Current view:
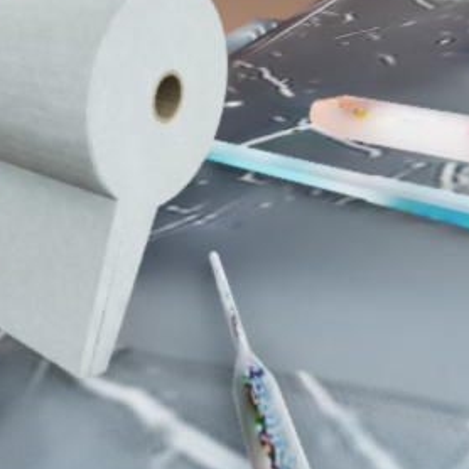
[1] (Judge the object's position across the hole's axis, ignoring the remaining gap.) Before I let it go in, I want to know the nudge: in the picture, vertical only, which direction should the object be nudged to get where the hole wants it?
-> Down
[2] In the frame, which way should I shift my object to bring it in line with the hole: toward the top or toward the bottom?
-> bottom
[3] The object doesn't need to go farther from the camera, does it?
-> Yes, it does.
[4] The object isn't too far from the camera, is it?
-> No, it isn't.
